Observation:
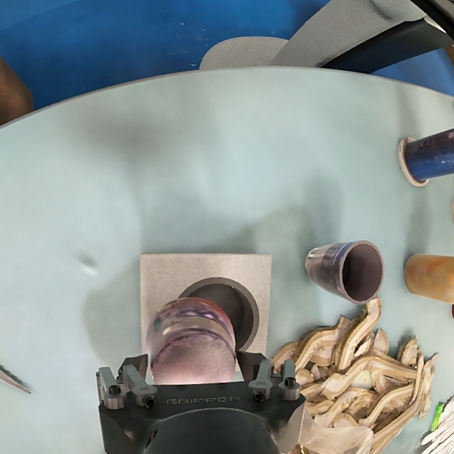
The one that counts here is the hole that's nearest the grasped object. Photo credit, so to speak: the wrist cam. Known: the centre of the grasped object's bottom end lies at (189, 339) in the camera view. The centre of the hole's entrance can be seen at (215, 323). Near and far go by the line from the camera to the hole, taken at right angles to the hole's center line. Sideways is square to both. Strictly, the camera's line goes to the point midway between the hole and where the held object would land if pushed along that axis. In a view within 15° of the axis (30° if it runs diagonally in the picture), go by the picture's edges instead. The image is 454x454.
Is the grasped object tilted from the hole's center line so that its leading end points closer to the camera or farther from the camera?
Closer
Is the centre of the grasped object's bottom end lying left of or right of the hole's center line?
Left
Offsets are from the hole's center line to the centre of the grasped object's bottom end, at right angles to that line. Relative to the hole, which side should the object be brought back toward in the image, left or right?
Right
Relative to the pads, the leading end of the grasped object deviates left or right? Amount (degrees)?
1° left
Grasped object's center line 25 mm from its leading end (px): (191, 351)
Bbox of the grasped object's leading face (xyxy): [145, 297, 233, 377]
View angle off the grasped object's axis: 24°
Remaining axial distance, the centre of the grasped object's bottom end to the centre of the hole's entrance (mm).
Can't tell exactly from this far: about 23 to 54 mm. A closer look would settle it.
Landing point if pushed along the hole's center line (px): (186, 329)
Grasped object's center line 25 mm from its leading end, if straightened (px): (192, 349)
